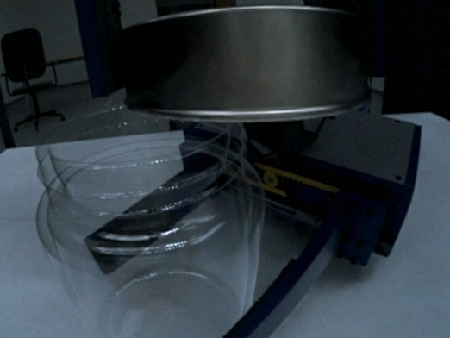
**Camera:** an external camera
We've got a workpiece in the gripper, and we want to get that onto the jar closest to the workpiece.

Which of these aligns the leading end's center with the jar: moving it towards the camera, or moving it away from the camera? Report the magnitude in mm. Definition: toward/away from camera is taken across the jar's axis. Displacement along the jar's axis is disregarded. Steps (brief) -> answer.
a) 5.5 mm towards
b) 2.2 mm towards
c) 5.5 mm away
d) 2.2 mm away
Leading end at (247, 89), jar at (137, 121)
Gap along the axis ≈ 6.1 mm
Pushed straight on, it lands at (247, 108)
Its miss has a component of 4.9 px away from the camera
Scale that way ≈ 0.89 px/mm
Offset = 4.9 / 0.89 = 5.5 mm
Answer: a
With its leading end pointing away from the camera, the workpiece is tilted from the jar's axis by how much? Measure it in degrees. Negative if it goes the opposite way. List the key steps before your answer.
If it were straight, the workpiece would be seen about 79° from end-on
It's seen about 81° from end-on
Its rear end leans 81 - 79 = 2° away from the camera, so its leading end points towards the camera
Answer: -2
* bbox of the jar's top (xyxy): [35, 97, 241, 166]
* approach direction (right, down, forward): [0.10, 0.92, 0.37]
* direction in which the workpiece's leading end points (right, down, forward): [0.12, 0.93, 0.35]
